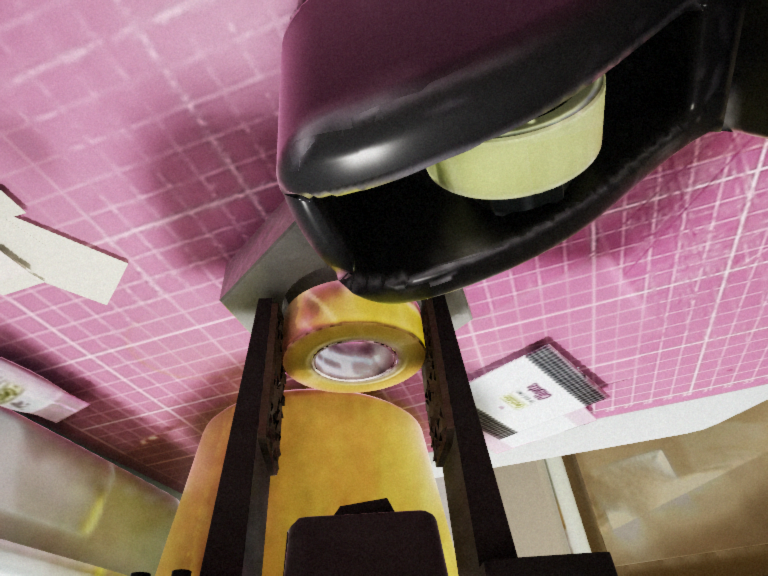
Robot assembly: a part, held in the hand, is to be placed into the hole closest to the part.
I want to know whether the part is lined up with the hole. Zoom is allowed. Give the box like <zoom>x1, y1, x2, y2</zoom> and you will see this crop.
<zoom>170, 140, 460, 430</zoom>
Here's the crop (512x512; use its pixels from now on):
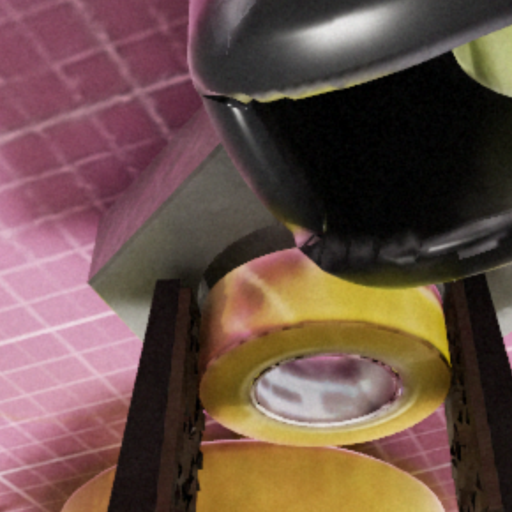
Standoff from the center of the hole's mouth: 5.3 mm

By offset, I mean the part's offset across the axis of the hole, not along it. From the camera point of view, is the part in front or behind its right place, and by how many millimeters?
In front, 2.3 mm
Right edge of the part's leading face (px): [441, 312]
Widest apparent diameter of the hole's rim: 246 px
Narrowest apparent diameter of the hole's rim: 154 px
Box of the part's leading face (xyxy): [202, 244, 441, 376]
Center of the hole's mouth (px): [322, 302]

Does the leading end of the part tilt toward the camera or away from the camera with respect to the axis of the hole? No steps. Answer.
Toward

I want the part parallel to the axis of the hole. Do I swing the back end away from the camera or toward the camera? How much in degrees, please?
4.8 degrees toward
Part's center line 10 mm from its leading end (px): [325, 363]
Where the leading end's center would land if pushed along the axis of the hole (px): [322, 295]
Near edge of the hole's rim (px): [319, 217]
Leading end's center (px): [323, 317]
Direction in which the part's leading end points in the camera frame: [-0.07, -0.80, 0.59]
